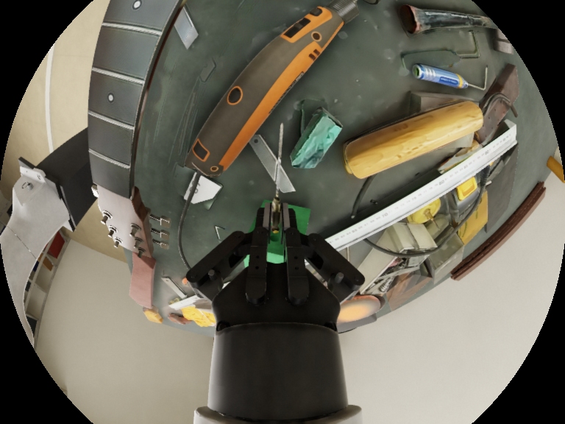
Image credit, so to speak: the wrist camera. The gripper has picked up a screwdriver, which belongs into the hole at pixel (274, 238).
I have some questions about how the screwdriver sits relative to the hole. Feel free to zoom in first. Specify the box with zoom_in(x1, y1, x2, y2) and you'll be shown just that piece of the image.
zoom_in(210, 190, 310, 290)
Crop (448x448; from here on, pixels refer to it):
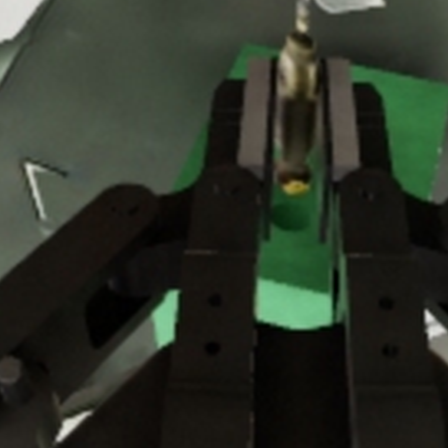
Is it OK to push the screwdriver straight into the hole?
No. Swing the screwdriver's back end 4.8° further from the camera, pivoting on its leading end. Shift the screwdriver 9.6 mm nearer to the camera. Then push it straight in.
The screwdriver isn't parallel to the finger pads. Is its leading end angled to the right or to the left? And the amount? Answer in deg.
0.2° right
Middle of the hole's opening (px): (290, 217)
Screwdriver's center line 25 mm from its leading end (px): (296, 119)
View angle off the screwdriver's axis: 36.8°
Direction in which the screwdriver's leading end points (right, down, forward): [-0.06, 0.67, 0.74]
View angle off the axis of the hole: 39.5°
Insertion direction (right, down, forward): [-0.06, 0.73, 0.68]
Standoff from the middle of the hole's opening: 1.0 mm
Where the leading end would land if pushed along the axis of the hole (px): (292, 187)
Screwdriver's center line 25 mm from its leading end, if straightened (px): (295, 112)
